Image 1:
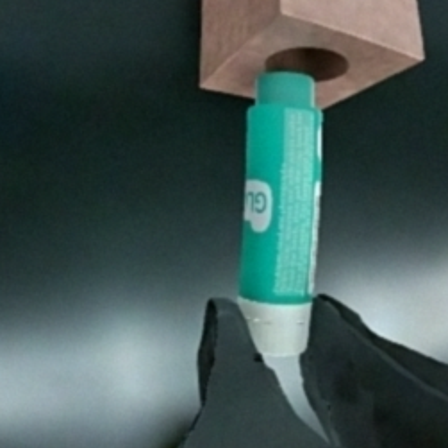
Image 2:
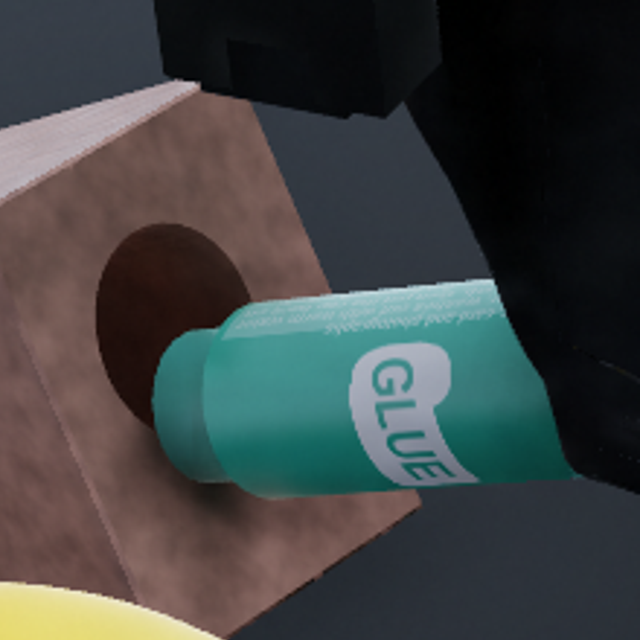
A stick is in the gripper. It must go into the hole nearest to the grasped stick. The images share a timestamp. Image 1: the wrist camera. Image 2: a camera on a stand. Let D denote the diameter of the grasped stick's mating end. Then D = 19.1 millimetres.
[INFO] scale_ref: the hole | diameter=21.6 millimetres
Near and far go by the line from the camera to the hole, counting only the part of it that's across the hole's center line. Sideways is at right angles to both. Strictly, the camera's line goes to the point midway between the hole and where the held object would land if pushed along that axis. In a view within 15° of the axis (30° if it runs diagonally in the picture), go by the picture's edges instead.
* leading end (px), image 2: [203, 406]
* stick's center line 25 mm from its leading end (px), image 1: [283, 176]
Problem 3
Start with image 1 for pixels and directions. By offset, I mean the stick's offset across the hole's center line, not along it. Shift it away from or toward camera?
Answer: Toward
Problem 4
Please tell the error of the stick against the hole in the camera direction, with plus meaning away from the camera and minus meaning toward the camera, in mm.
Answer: +5.1 mm
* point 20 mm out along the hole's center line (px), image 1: [308, 143]
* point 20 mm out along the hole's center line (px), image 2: [317, 298]
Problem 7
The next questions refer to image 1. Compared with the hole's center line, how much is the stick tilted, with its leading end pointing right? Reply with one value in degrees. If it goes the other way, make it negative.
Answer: 0
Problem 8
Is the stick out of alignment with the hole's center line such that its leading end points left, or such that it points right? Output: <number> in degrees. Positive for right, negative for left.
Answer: 0
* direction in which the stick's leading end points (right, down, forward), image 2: [-0.71, 0.08, 0.70]
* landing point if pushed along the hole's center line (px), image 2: [191, 408]
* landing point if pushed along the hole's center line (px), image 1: [284, 73]
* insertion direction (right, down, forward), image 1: [0.09, -0.99, 0.09]
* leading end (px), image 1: [284, 79]
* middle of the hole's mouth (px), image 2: [178, 331]
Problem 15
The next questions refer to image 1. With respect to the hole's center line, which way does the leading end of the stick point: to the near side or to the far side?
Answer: near side
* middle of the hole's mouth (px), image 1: [307, 66]
